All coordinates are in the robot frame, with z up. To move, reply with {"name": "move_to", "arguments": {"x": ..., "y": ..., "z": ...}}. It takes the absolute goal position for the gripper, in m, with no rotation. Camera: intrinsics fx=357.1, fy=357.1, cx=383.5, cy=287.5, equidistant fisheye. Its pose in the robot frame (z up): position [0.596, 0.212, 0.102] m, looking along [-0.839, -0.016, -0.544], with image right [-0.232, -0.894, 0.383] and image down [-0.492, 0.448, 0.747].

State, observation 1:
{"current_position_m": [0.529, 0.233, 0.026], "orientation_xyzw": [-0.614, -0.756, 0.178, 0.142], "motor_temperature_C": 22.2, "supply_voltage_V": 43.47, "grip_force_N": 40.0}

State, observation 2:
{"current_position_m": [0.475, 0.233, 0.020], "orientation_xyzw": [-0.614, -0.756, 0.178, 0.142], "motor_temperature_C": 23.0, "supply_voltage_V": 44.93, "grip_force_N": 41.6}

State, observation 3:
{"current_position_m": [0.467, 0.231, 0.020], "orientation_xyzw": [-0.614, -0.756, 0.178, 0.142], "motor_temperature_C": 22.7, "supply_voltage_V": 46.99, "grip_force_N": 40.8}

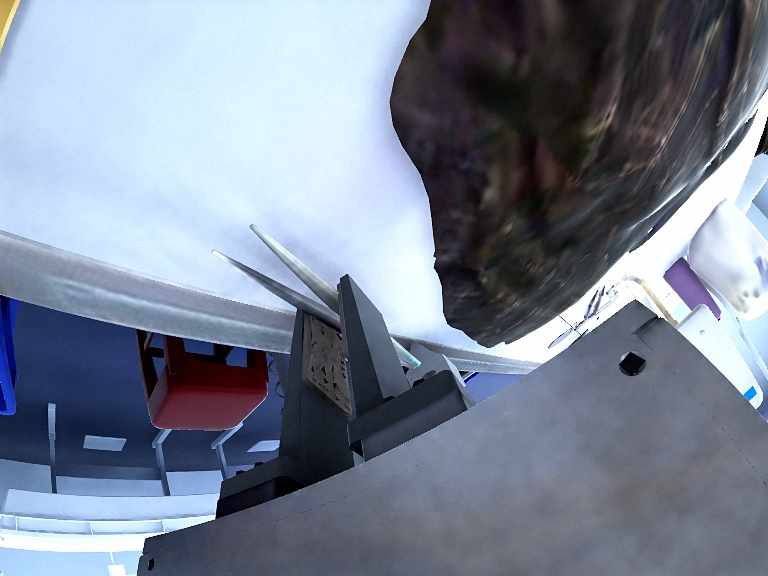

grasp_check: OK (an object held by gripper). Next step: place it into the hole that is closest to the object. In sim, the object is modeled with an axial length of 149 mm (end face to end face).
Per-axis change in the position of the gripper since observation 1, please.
[-0.062, -0.002, -0.006]

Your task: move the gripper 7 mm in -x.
{"name": "move_to", "arguments": {"x": 0.460, "y": 0.231, "z": 0.020}}

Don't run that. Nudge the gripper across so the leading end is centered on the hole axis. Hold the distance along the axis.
{"name": "move_to", "arguments": {"x": 0.467, "y": 0.230, "z": 0.021}}
